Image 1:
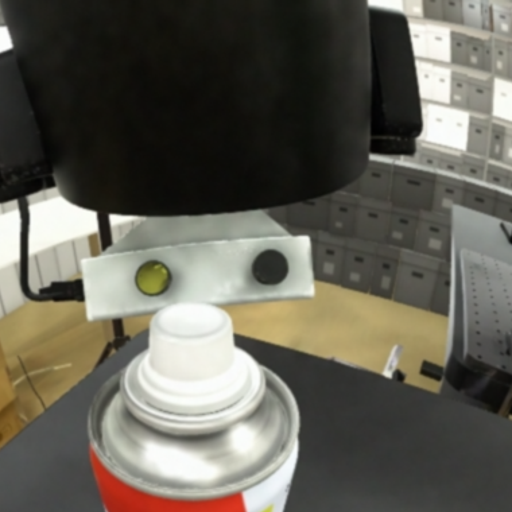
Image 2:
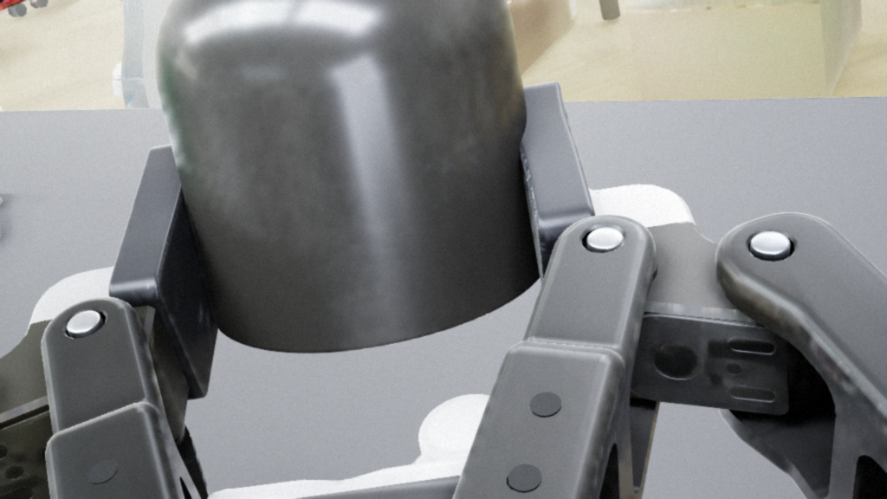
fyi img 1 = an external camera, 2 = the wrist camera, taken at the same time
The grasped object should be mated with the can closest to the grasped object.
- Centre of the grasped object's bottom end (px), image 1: (209, 148)
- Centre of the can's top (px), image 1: (191, 318)
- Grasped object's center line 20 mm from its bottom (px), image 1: (192, 36)
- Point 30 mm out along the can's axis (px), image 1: (183, 167)
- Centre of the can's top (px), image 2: (463, 423)
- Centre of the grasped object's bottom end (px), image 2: (381, 278)
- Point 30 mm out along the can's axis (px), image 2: (415, 284)
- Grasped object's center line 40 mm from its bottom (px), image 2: (330, 22)
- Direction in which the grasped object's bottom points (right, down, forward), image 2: [0.17, 0.93, 0.33]
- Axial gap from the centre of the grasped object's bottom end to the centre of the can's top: 0.033 m
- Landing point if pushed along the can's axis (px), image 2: (437, 433)
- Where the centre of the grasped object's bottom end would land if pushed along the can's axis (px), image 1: (213, 316)
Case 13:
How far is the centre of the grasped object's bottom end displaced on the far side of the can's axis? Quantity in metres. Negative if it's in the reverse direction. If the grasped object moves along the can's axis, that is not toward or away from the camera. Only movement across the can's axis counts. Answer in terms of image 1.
0.001
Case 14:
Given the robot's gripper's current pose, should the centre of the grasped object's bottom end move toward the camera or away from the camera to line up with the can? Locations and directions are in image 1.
Toward
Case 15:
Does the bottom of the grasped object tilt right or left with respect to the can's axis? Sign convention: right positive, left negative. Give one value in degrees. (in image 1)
5.0
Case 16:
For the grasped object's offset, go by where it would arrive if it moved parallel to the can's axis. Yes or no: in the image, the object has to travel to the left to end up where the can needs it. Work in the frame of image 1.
Yes
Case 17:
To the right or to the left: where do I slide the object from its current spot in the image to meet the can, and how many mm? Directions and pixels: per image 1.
To the left, 5 mm
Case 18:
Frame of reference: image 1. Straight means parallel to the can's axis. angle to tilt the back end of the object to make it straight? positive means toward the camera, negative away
-12.6°
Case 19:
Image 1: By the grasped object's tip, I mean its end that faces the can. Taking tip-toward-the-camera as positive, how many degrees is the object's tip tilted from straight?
-12.6 degrees
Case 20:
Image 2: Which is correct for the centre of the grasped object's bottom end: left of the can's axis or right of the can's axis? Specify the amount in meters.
Left, 0.005 m
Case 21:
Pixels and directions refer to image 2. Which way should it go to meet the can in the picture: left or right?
Right
